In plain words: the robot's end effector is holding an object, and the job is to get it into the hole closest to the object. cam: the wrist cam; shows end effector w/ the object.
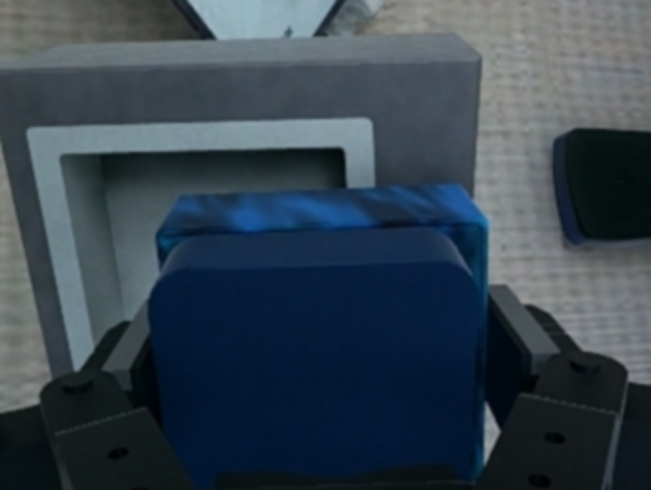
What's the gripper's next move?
Tilt the object's tail end 3.4° to the left and 3.3° away from the viewer, pivoting on its leading end. Shift the object 0.0284 m to the left. Then guide it straight in.
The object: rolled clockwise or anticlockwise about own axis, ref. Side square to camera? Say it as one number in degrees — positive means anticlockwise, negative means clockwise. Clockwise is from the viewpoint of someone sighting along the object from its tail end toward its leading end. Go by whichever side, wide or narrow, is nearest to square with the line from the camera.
-2.3
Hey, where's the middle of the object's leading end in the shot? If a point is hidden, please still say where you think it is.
(327, 316)
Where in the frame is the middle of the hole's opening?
(217, 280)
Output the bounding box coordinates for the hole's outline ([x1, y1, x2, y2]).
[57, 146, 357, 393]
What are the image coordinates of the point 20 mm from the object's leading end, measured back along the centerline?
(330, 359)
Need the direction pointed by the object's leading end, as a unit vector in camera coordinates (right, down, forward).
[0.00, -0.35, 0.94]
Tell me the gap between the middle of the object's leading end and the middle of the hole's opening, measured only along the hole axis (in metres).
0.0052
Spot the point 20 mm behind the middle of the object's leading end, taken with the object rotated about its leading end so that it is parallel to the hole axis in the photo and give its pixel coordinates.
(324, 362)
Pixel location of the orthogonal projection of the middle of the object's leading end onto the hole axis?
(213, 290)
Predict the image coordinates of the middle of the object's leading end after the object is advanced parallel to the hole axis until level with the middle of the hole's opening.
(328, 305)
